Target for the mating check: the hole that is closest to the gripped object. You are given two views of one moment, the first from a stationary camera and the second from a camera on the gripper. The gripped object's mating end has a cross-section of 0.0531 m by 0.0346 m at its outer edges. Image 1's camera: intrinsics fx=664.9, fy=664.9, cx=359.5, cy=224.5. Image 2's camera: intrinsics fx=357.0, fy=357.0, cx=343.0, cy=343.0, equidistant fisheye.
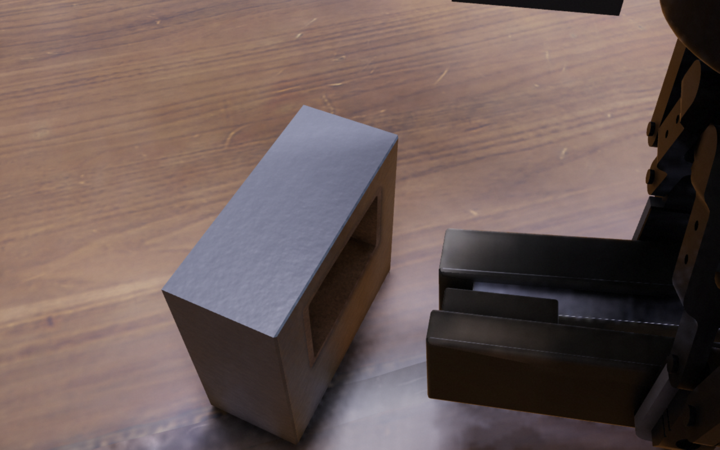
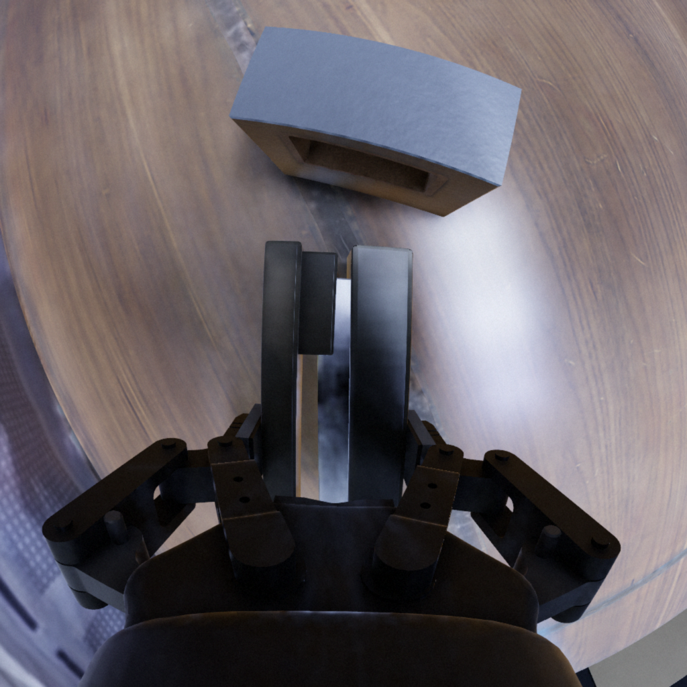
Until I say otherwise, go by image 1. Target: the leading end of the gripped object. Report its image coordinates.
(436, 308)

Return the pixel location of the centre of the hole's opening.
(346, 273)

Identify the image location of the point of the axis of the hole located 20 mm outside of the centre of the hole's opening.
(396, 293)

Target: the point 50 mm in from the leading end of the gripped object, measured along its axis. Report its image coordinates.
(584, 325)

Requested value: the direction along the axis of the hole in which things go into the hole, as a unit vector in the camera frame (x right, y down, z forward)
[-0.91, -0.33, 0.26]

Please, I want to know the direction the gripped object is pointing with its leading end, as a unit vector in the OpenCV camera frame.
[-0.97, -0.09, 0.21]

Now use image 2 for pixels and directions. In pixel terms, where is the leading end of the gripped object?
(338, 249)

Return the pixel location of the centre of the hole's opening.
(363, 165)

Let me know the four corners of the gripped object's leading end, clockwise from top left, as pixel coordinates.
(264, 239), (415, 247), (396, 258), (277, 252)

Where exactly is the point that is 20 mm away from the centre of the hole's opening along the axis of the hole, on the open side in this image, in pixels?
(349, 212)

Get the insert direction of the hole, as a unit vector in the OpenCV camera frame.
[0.27, -0.94, -0.23]

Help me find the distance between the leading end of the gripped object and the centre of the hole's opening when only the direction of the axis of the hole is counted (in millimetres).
35 mm

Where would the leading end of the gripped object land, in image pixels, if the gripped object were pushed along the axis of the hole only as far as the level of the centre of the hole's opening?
(363, 165)

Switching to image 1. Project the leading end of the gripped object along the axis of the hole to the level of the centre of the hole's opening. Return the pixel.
(346, 273)

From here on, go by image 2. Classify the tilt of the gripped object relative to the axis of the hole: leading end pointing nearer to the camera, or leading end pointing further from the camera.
Further

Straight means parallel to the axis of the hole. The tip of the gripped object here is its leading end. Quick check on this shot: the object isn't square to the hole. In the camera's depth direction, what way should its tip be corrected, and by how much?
Toward the camera, 7°

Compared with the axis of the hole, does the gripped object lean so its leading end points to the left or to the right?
Left

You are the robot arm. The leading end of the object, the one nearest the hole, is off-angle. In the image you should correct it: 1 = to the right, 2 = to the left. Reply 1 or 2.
1

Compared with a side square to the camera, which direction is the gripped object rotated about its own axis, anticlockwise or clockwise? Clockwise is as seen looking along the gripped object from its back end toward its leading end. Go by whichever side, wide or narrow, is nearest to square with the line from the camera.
Clockwise

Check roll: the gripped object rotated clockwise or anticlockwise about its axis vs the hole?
Clockwise

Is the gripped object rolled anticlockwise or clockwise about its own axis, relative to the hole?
Clockwise

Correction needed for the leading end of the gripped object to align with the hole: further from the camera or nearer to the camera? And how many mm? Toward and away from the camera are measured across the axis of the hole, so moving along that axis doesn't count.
0 mm

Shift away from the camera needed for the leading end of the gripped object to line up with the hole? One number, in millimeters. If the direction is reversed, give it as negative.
0
